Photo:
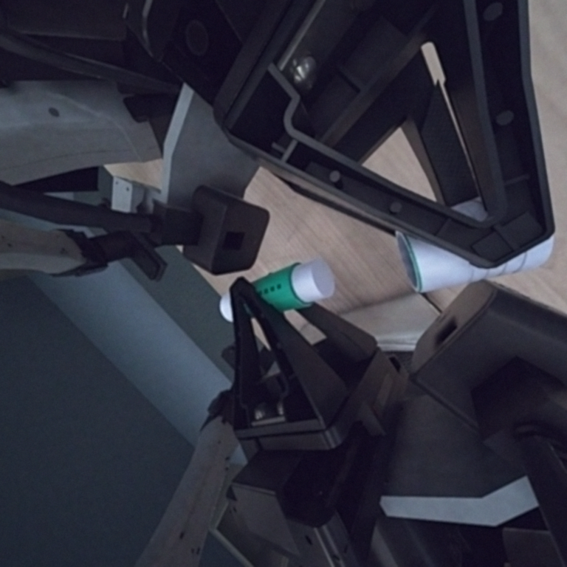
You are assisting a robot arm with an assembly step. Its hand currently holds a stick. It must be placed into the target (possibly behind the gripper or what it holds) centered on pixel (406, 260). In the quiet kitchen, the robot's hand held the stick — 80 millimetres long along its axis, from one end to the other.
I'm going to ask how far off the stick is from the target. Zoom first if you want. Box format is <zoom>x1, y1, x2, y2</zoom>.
<zoom>180, 130, 480, 430</zoom>
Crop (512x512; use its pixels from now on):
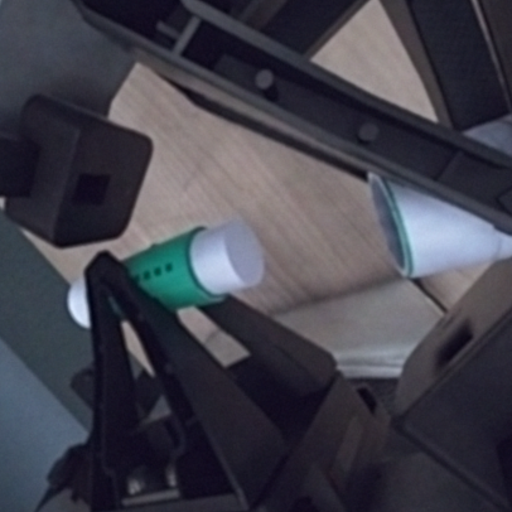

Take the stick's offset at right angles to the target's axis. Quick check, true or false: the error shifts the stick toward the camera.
False

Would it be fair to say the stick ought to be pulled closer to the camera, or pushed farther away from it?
pulled

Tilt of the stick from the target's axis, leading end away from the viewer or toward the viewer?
toward

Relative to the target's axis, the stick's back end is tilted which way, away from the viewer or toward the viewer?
away

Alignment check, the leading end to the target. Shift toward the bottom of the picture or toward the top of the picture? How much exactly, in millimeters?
down, 2.9 mm

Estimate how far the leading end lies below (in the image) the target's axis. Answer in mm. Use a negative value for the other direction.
-2.9
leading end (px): [245, 251]
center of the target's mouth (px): [386, 222]
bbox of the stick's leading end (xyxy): [224, 218, 263, 285]
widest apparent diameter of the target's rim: 101 px
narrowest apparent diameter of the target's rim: 16 px
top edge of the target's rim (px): [371, 174]
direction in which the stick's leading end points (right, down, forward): [0.72, -0.26, -0.65]
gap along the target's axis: 33.2 mm
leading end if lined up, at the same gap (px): [239, 264]
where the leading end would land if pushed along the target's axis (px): [376, 211]
